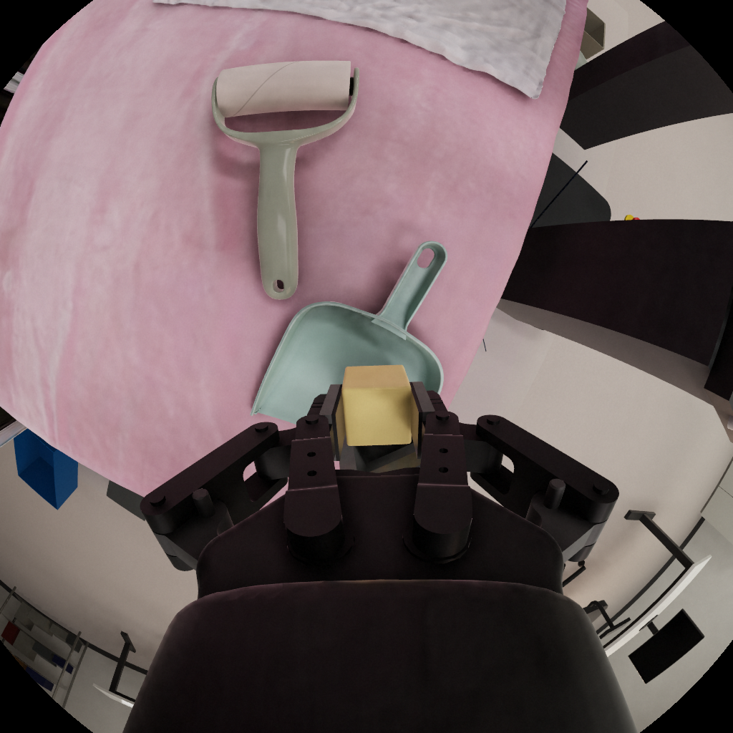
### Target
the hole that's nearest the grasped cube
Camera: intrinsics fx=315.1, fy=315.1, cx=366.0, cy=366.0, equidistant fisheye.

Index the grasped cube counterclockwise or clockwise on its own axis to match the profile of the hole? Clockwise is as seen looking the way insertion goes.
Counterclockwise
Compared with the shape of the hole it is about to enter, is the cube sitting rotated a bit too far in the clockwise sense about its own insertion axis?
Yes
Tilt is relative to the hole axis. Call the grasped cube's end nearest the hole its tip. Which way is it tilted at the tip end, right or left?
left
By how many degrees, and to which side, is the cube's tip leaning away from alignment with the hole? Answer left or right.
22.4 degrees, left
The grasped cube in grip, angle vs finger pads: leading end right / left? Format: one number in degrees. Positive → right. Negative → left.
0.1
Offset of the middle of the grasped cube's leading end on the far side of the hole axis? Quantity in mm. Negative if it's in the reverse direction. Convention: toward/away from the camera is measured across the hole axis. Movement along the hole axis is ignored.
-1.2
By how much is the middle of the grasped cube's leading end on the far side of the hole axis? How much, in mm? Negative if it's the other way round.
-1.2
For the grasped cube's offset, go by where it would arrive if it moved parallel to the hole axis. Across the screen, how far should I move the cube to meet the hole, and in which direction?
2.1 mm to the left
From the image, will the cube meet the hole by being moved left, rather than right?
Yes
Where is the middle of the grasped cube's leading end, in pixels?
[378, 429]
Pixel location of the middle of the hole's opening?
[382, 445]
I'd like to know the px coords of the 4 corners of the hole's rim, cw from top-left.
[352, 442], [403, 418], [418, 449], [357, 477]
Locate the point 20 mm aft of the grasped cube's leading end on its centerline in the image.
[377, 396]
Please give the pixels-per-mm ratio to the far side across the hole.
1.0
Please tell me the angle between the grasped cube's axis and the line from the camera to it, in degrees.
59.8
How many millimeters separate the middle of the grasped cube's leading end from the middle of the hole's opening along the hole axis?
11.2 mm
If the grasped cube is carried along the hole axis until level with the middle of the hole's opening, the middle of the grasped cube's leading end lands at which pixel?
[386, 445]
